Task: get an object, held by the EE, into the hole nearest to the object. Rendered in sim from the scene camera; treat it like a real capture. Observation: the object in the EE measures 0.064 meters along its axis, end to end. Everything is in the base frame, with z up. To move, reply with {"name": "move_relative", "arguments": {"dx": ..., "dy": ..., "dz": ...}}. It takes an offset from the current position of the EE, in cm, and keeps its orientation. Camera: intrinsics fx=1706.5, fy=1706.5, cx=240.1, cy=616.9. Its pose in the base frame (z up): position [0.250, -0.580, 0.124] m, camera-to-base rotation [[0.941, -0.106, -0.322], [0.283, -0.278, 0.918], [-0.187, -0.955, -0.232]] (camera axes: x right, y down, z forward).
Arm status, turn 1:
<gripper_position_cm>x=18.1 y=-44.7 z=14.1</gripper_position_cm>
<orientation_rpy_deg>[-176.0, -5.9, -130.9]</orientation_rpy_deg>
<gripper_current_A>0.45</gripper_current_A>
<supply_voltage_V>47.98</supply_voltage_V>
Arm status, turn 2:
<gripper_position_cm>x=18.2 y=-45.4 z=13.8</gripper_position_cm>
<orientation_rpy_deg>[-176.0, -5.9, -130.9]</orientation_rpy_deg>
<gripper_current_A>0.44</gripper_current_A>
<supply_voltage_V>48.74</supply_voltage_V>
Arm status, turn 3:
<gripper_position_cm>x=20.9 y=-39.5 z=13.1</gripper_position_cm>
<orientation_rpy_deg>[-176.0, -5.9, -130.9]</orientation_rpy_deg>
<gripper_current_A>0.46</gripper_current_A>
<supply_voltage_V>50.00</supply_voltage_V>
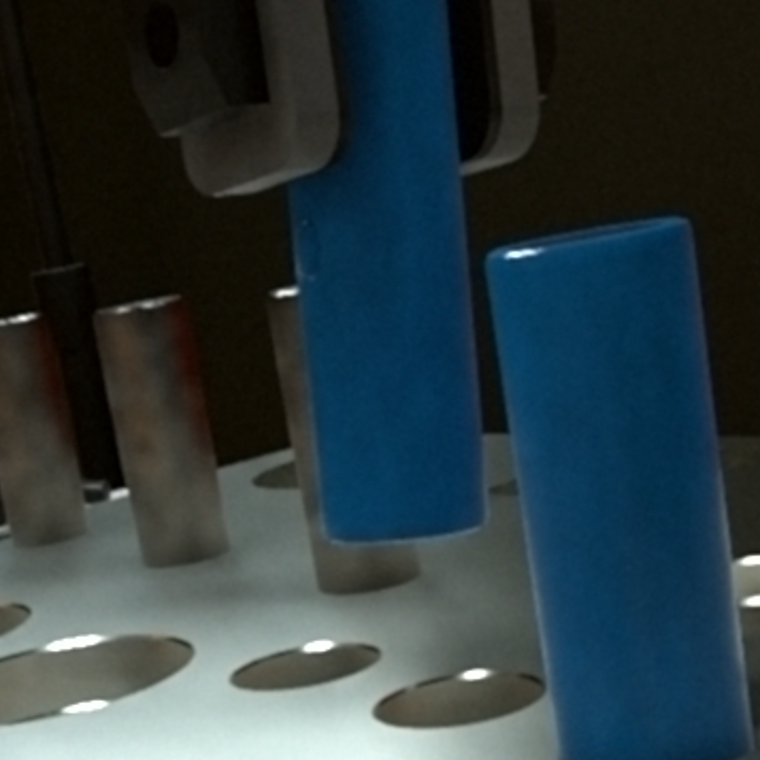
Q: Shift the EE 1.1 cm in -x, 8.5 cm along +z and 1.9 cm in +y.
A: {"name": "move_relative", "arguments": {"dx": -1.1, "dy": 1.9, "dz": 8.5}}
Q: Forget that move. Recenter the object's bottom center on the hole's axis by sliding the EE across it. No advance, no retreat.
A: {"name": "move_relative", "arguments": {"dx": 0.3, "dy": -0.2, "dz": 0.0}}
